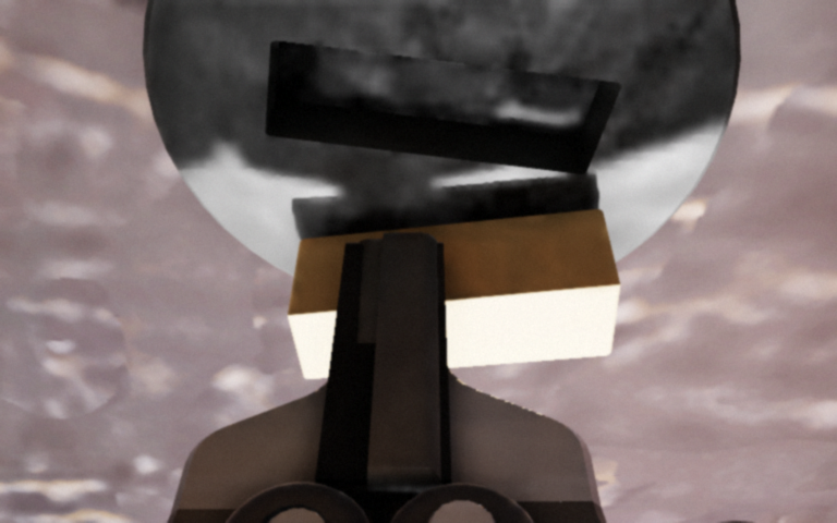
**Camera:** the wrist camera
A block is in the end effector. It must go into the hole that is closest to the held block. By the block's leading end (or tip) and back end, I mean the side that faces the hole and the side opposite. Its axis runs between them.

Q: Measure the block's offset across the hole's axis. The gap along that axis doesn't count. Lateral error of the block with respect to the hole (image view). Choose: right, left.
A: Right
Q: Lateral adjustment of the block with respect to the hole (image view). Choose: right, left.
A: Left
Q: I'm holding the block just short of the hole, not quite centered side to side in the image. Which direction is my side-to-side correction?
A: Leftward.
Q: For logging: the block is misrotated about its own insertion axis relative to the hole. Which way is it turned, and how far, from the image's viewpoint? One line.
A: counterclockwise 15 degrees
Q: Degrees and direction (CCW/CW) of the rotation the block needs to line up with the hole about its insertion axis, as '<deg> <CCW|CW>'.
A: 15 CW
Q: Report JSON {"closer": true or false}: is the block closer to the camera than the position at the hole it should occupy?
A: {"closer": false}
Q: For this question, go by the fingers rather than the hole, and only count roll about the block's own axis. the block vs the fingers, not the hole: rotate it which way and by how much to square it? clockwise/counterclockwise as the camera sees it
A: clockwise, 7°
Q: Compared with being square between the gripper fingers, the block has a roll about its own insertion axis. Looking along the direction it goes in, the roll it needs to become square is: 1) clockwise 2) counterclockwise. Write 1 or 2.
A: 1
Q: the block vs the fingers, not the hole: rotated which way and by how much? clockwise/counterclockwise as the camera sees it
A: counterclockwise, 7°
